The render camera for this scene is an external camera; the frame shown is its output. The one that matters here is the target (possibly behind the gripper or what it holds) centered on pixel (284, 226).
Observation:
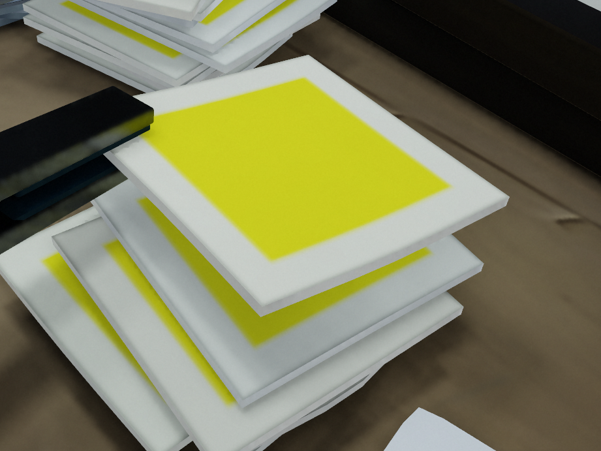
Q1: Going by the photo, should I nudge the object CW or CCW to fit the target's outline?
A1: Nudge it 2.8° CW.
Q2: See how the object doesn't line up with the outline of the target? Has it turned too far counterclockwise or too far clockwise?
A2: counterclockwise
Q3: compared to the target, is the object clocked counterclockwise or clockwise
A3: counterclockwise
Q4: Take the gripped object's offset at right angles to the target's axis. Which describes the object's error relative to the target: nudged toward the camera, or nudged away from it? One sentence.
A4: It's nudged away from the camera.
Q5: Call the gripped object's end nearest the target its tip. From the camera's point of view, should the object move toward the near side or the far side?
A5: Toward the near side.
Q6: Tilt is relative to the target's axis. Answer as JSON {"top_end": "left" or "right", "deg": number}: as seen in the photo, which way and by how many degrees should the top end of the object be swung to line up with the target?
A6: {"top_end": "left", "deg": 2.9}
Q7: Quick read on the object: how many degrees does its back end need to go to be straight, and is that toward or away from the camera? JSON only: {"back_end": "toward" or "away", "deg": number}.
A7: {"back_end": "toward", "deg": 3.6}
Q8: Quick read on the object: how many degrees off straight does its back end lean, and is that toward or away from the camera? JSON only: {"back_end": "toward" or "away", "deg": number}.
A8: {"back_end": "away", "deg": 3.6}
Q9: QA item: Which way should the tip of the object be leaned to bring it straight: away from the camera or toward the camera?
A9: The tip should be leaned 3.6° away from the camera.
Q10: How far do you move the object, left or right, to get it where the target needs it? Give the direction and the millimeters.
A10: 1.4 mm right
